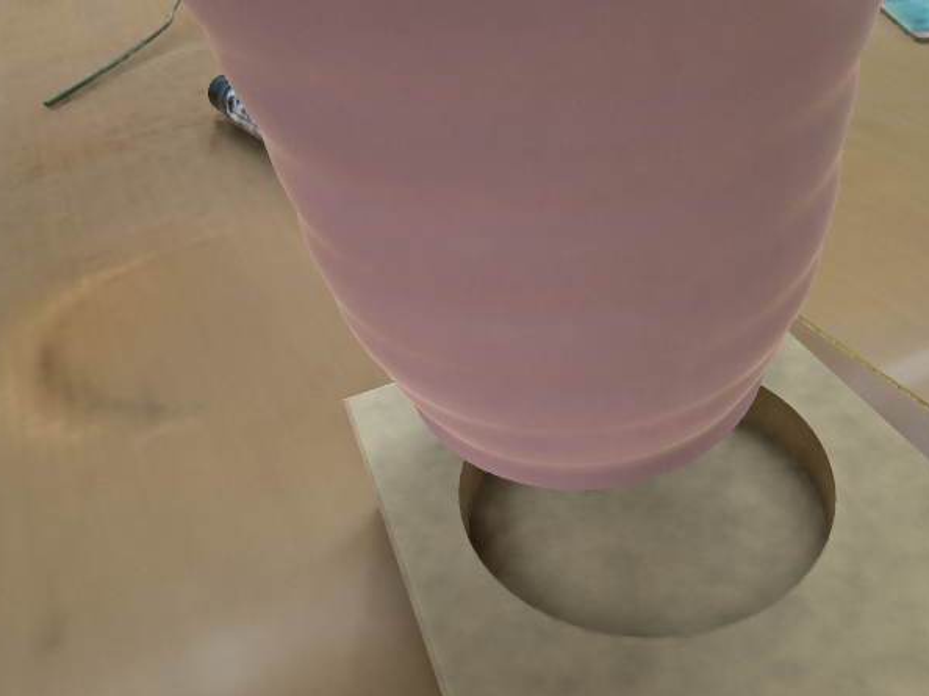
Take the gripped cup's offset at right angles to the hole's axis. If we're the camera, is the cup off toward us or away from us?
away from us
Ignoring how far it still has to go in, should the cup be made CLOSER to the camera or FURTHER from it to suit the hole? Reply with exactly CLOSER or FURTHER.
CLOSER
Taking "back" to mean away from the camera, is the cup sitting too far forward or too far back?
too far back
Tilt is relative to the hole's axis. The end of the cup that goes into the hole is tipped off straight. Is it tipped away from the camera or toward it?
away
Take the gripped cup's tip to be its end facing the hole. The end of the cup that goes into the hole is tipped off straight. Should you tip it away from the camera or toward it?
toward
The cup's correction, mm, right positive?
8.7 mm
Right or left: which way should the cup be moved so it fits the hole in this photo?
right
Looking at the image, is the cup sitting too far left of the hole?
Yes
